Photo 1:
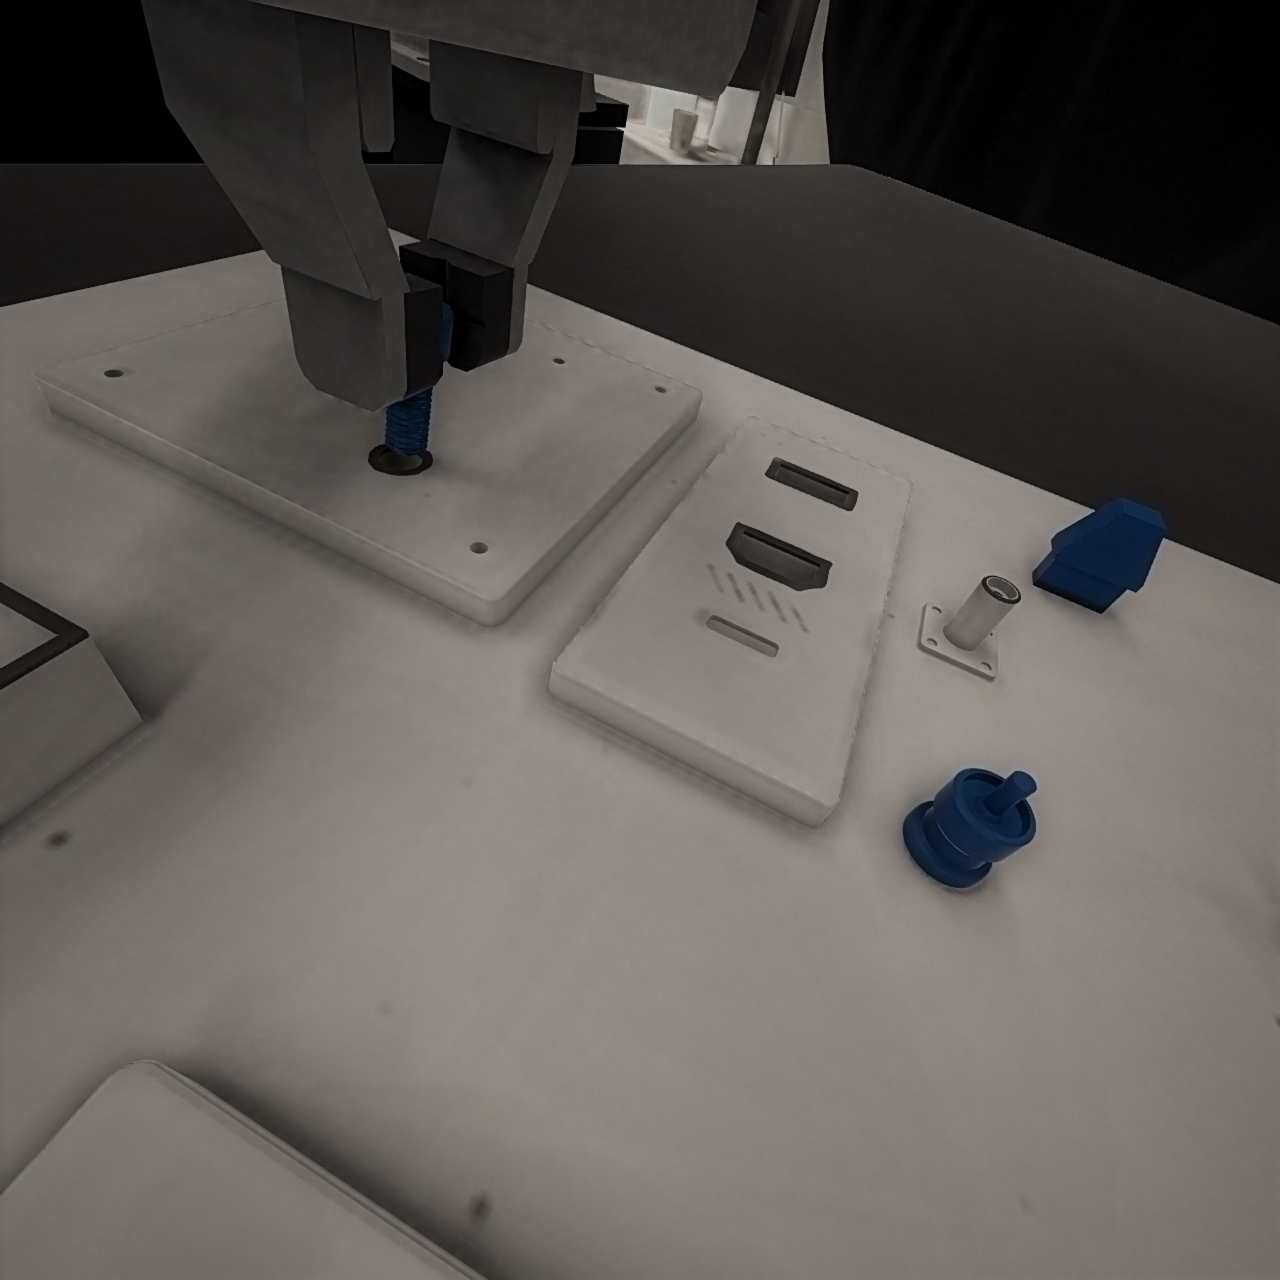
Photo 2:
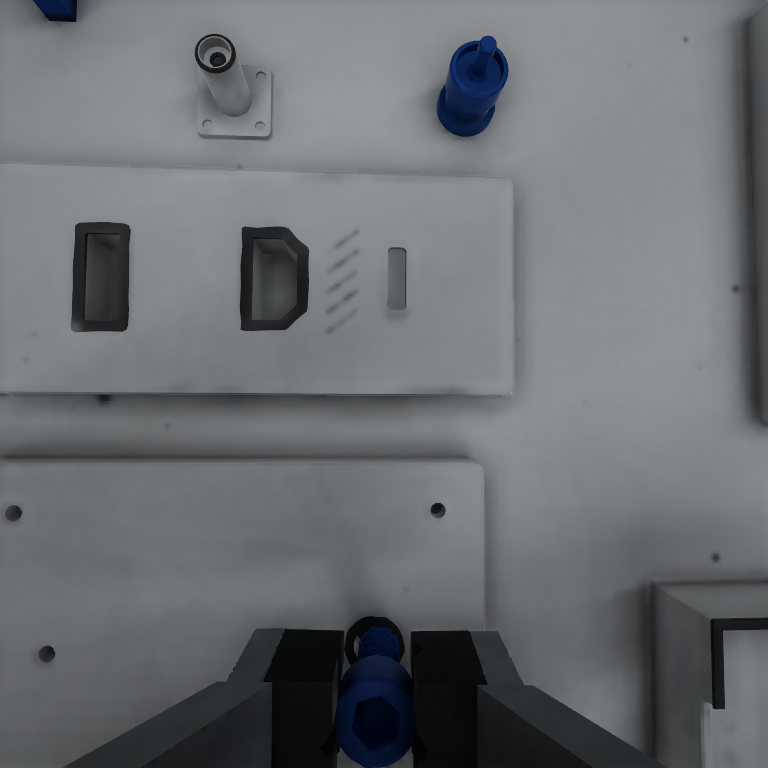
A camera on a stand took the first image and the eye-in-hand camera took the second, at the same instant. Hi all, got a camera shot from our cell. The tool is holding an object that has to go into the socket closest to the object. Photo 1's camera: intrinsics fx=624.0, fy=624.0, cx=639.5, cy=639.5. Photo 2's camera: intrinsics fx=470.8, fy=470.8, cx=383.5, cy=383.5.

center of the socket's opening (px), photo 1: (400, 458)
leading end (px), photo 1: (406, 445)
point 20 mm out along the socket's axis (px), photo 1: (393, 365)
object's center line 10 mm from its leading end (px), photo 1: (409, 400)
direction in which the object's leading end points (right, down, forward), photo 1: [-0.31, 0.66, 0.68]
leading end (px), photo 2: (378, 645)
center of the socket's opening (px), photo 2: (374, 645)
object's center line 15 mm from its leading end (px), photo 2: (377, 680)
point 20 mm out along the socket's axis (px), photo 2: (378, 704)
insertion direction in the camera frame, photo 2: [-0.05, 0.05, 1.00]
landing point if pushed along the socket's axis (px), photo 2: (378, 634)
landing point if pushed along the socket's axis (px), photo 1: (407, 464)
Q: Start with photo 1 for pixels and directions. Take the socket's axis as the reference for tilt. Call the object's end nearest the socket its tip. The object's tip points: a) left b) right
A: a
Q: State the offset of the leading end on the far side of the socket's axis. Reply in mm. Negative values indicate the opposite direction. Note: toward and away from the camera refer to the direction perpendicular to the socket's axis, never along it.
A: -2
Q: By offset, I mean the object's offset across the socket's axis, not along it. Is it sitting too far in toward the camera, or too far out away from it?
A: Too far in toward the camera
